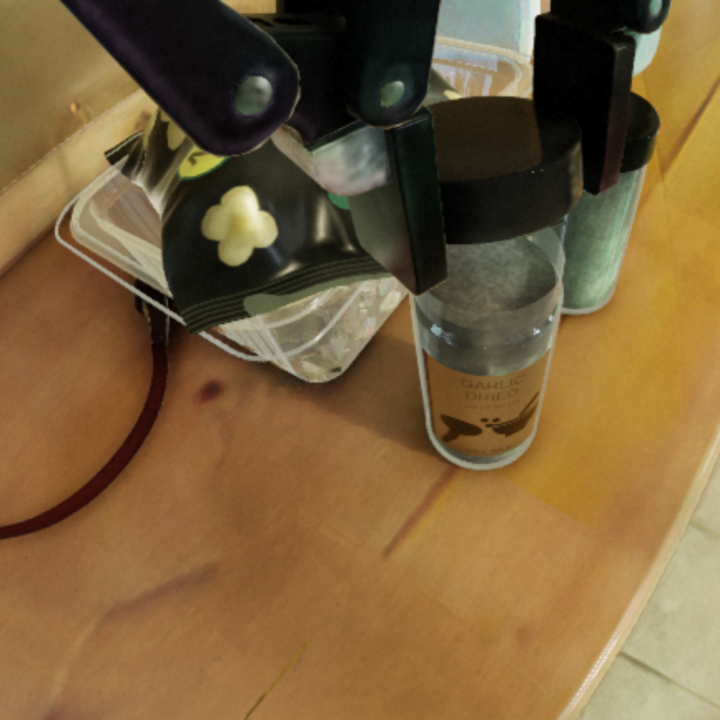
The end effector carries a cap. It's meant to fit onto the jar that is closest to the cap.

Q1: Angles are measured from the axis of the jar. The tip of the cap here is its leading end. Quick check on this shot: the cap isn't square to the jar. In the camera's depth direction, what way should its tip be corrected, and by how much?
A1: Away from the camera, 9°
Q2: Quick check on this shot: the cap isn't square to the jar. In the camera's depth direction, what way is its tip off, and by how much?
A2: Toward the camera, 9°
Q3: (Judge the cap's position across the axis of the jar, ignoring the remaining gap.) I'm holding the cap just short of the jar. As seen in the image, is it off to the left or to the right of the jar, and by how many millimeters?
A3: To the left, 2.4 mm
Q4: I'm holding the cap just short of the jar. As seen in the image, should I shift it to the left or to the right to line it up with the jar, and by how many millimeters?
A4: To the right, 2.4 mm
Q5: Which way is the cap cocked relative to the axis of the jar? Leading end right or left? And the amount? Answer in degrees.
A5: right, 6°
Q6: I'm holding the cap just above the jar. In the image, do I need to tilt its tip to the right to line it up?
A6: No
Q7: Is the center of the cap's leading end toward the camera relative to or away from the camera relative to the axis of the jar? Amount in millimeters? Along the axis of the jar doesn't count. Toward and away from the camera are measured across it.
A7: toward, 5.0 mm
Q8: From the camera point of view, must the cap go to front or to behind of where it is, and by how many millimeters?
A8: To behind, 5.0 mm
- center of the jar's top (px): (486, 275)
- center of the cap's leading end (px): (477, 186)
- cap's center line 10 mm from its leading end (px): (472, 144)
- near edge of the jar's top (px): (486, 330)
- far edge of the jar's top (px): (487, 228)
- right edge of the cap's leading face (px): (581, 180)
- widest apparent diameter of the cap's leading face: 208 px
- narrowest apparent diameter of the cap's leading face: 101 px
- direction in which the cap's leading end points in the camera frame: [0.16, 0.69, 0.71]
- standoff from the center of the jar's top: 33.4 mm
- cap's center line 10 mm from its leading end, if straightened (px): (477, 148)
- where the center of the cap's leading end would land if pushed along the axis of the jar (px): (477, 289)
